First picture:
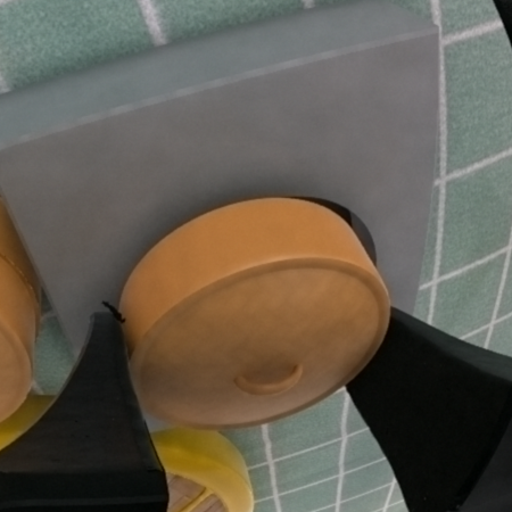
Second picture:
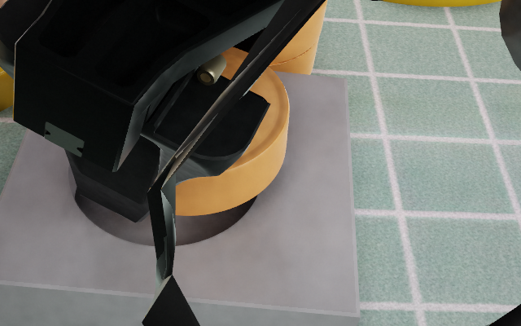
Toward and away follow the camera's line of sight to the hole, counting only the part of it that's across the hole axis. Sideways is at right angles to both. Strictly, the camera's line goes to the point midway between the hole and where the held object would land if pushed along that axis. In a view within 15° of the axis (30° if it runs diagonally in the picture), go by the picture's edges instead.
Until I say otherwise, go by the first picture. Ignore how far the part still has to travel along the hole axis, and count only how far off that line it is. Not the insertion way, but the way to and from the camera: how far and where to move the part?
9 mm farther from the camera
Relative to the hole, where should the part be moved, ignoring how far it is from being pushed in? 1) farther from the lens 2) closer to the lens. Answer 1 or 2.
1
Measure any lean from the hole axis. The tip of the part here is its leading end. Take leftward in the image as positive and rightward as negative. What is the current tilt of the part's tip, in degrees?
-2°
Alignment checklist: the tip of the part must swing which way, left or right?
left
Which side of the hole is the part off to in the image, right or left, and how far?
Left, 6 mm
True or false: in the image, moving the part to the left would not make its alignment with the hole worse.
False
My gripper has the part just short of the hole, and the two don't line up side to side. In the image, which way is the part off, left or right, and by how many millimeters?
Left, 6 mm
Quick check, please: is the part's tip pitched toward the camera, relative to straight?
Yes
